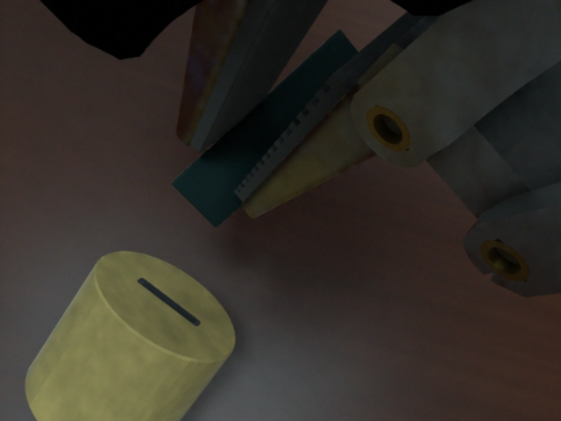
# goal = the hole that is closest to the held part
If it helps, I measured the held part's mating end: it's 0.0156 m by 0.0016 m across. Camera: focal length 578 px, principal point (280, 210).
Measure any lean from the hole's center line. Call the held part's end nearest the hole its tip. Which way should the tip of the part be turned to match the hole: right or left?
Right
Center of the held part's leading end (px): (193, 205)
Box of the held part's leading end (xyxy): [170, 182, 215, 229]
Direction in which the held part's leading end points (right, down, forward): [-0.74, 0.66, 0.09]

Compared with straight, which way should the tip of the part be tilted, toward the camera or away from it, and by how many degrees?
Away from the camera, 7.6°

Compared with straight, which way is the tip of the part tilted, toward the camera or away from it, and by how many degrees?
Toward the camera, 7.6°

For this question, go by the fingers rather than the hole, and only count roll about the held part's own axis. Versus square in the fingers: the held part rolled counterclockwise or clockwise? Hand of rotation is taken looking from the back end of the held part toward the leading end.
Counterclockwise

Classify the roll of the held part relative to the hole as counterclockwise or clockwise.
Counterclockwise
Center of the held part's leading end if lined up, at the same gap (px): (224, 222)
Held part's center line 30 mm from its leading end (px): (285, 122)
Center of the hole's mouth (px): (169, 301)
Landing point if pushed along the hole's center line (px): (138, 287)

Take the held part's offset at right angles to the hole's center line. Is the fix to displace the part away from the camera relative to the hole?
Yes

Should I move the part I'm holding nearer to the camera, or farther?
I should move it farther.
